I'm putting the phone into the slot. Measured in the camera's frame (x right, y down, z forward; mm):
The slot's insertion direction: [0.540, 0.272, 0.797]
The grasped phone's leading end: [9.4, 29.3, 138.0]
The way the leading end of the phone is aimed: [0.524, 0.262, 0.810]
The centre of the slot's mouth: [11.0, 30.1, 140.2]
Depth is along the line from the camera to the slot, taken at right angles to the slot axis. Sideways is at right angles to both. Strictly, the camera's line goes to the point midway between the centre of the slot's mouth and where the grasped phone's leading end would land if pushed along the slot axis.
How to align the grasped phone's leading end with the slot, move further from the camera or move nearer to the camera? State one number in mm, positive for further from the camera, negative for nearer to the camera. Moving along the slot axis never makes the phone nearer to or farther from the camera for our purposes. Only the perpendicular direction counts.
0.0
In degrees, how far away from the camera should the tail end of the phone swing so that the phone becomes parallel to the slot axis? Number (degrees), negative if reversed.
1
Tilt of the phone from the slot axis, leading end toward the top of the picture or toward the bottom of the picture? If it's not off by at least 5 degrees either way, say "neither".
neither
